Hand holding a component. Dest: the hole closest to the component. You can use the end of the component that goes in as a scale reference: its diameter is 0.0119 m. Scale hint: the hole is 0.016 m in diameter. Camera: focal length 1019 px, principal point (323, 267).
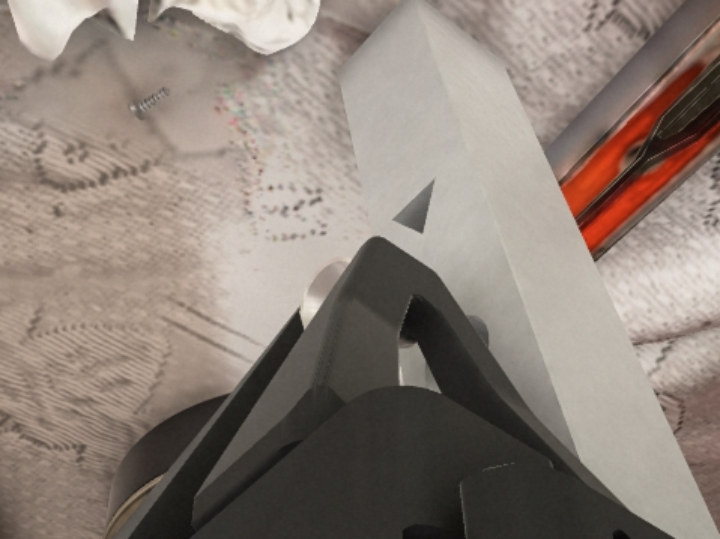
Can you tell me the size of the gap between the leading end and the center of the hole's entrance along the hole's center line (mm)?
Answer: 12.0 mm
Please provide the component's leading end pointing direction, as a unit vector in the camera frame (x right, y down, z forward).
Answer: [0.73, 0.30, 0.61]
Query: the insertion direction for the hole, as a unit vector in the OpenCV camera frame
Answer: [0.77, 0.43, 0.47]
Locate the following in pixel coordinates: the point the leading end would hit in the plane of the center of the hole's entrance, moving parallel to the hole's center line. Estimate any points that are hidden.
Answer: (459, 359)
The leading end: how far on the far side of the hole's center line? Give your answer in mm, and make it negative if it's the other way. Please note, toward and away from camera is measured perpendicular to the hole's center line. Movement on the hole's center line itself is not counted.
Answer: -1.5
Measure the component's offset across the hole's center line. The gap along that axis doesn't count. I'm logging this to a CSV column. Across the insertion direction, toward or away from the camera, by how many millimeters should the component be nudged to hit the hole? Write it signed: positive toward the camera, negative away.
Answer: -1.5
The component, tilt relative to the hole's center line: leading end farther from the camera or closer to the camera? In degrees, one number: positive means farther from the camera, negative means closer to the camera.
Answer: 9
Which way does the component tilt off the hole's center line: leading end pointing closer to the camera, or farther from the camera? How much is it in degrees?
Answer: Farther, 9°
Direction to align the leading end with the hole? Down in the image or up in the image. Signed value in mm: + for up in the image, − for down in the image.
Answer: 0.3
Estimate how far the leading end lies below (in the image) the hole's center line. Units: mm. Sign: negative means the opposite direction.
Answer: 0.3
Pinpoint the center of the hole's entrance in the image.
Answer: (455, 355)
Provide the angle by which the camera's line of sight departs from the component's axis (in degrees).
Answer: 47°
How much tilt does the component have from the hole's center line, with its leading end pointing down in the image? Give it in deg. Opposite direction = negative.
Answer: -6
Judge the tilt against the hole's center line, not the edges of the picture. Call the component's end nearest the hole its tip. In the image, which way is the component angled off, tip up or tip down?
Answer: Tip up
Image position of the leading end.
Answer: (410, 332)
